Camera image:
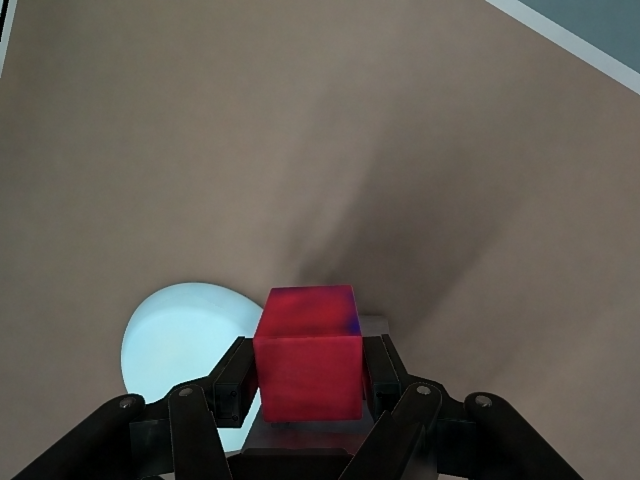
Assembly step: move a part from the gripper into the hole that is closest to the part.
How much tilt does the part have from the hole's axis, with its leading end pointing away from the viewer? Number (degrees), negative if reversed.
5
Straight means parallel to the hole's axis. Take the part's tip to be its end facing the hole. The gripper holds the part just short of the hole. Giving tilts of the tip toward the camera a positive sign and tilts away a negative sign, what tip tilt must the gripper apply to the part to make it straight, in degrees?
+5°
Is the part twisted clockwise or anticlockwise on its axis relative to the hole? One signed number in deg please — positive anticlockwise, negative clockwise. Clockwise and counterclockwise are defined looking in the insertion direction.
7
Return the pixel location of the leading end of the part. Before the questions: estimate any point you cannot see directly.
(314, 383)
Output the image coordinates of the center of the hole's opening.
(328, 391)
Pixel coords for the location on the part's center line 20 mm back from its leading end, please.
(312, 354)
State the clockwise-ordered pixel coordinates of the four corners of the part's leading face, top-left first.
(278, 355), (353, 352), (362, 421), (263, 424)
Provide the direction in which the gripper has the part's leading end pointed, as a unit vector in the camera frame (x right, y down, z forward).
[0.05, 0.95, 0.31]
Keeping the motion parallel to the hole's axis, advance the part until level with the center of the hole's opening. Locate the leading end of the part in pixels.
(314, 391)
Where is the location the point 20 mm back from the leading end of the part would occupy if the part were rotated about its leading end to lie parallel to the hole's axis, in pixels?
(312, 352)
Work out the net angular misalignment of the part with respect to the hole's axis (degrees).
5 degrees
